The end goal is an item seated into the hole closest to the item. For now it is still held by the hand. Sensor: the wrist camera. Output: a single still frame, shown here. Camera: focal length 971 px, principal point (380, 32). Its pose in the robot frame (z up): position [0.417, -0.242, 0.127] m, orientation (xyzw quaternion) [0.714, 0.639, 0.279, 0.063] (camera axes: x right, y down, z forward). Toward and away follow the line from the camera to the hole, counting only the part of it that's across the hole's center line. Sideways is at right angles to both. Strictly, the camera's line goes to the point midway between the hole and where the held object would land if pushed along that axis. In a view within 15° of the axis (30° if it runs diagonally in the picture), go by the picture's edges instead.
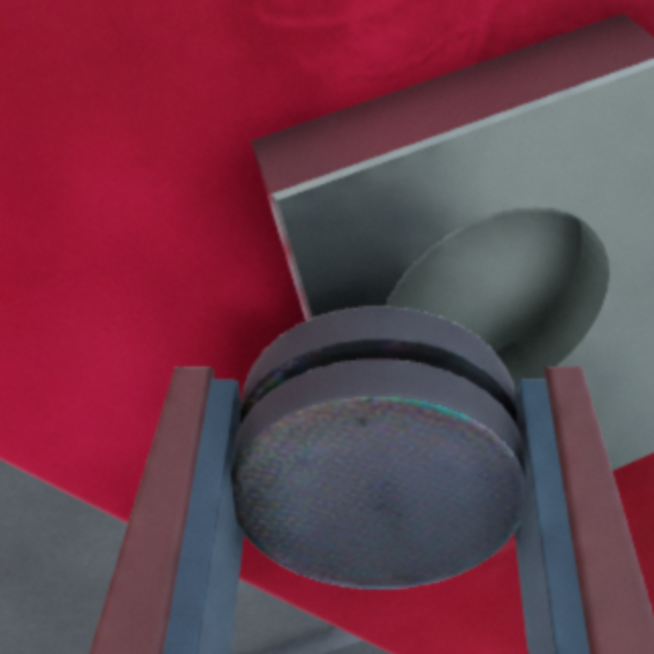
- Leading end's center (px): (379, 405)
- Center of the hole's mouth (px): (496, 311)
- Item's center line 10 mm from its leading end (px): (378, 478)
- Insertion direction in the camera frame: [-0.32, -0.45, 0.84]
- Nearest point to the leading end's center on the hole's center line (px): (528, 363)
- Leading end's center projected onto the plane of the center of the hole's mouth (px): (355, 348)
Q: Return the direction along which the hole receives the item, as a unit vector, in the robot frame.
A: [0.00, 0.00, -1.00]
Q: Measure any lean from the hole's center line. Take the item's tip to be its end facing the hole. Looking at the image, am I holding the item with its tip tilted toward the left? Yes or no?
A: No
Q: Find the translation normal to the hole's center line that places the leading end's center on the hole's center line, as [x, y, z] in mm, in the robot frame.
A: [0.3, 19.9, 0.0]
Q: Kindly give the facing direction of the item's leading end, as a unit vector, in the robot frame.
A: [0.00, 0.32, -0.95]
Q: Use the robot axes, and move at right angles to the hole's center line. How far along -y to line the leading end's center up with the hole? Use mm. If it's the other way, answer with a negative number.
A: -20
